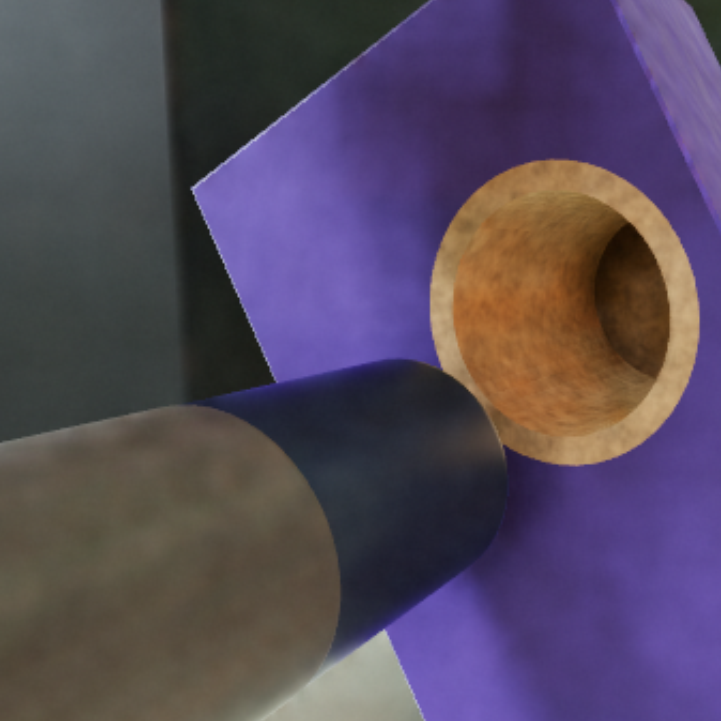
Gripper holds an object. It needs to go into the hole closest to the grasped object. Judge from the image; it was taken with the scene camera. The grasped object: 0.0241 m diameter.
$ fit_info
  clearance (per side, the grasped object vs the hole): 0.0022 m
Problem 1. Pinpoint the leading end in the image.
(410, 469)
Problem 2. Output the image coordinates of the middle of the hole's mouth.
(555, 315)
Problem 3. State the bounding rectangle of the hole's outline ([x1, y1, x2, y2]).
[452, 189, 670, 436]
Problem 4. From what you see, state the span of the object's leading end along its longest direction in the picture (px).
226
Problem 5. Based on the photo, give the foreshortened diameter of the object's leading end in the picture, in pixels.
186
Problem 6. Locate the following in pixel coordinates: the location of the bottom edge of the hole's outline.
(591, 434)
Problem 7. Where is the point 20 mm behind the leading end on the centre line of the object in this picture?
(233, 549)
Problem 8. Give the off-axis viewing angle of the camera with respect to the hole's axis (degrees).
32
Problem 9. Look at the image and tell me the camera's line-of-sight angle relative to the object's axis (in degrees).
43
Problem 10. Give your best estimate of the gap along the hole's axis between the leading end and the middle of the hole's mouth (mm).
12.3
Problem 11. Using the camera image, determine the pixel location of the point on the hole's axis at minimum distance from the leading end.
(488, 327)
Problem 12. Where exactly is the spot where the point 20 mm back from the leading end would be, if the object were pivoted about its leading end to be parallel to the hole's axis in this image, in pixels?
(222, 546)
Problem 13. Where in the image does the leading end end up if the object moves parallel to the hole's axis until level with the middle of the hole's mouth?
(484, 439)
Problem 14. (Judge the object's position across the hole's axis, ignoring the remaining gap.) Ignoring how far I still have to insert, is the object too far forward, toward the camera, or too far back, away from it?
It's too far back.
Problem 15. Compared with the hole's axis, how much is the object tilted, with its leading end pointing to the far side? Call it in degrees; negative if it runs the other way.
3
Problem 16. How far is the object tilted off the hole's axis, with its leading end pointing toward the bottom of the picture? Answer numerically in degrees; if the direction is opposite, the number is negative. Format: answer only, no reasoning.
-1
